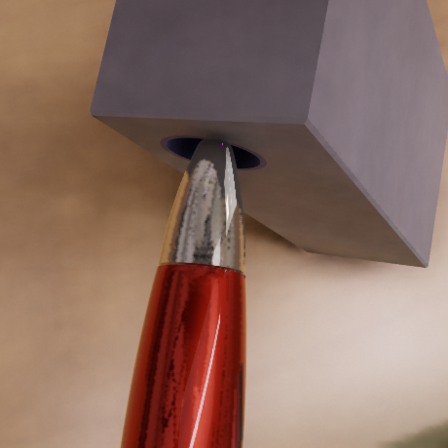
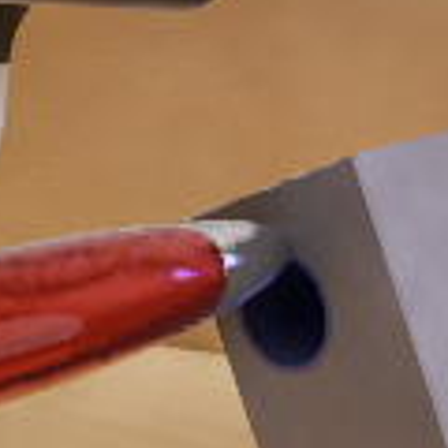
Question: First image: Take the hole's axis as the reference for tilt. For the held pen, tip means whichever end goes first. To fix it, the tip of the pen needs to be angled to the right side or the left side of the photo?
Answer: It needs to be angled to the right side.

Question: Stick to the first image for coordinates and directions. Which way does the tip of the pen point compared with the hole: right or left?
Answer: Left

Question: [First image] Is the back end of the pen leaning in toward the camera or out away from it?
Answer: toward

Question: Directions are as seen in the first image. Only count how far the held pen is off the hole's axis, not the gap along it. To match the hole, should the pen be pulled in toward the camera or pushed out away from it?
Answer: Pushed out
